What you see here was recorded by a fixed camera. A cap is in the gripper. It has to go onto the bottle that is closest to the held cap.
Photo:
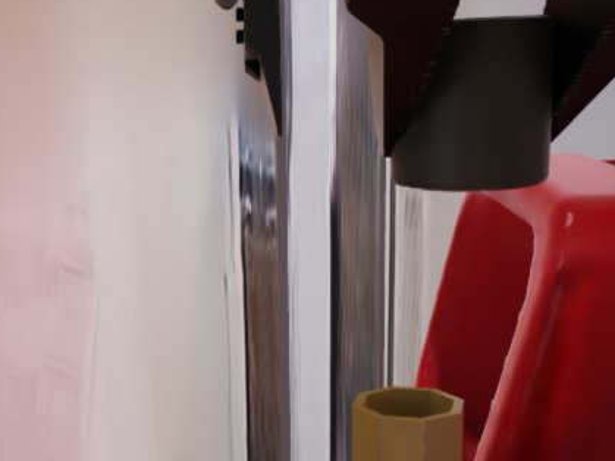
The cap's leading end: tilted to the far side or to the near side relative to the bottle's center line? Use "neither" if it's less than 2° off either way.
neither

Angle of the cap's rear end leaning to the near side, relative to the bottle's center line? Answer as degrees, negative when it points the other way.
-0.2

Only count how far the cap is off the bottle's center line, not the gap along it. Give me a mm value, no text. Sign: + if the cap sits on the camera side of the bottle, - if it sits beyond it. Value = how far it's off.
2.6

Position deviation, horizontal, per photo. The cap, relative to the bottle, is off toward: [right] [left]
Right

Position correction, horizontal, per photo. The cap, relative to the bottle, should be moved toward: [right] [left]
Left
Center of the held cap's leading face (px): (468, 182)
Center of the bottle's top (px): (407, 403)
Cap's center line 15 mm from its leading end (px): (470, 76)
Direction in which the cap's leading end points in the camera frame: [0.05, 0.97, 0.24]
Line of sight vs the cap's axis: 82.7°
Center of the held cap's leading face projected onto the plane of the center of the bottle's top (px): (462, 410)
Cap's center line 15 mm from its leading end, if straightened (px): (471, 76)
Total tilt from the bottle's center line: 0.3°
